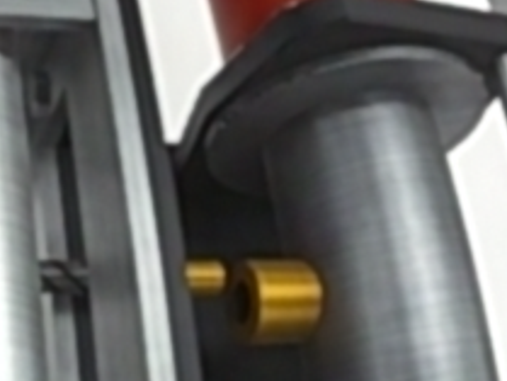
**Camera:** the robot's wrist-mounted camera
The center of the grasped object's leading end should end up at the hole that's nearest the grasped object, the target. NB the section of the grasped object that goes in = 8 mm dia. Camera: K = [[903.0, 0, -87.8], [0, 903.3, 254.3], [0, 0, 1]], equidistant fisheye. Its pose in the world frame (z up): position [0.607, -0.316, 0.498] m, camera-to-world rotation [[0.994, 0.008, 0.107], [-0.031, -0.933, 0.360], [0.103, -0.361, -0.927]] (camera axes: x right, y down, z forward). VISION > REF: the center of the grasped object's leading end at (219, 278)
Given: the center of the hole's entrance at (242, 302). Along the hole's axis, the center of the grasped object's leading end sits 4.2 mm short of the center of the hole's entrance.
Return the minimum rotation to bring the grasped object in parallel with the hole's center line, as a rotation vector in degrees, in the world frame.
[0, 0, 0]
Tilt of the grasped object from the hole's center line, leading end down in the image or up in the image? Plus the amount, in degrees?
0 degrees
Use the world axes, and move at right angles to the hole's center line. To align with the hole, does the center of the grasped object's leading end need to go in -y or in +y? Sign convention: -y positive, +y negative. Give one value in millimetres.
7.0
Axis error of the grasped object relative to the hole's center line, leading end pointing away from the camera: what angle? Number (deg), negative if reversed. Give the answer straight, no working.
0
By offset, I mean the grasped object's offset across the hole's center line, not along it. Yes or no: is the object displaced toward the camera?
No
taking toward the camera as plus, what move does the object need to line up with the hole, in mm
+4.3 mm
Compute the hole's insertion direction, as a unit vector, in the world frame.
[1.00, 0.00, 0.01]
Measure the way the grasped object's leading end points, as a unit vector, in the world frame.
[1.00, 0.00, 0.00]
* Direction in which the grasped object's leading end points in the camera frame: [0.99, 0.01, 0.10]
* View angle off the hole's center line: 63 degrees
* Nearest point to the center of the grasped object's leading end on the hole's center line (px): (226, 302)
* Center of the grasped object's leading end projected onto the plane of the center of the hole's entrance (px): (234, 278)
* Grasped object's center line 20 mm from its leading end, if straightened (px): (143, 278)
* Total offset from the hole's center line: 7.3 mm
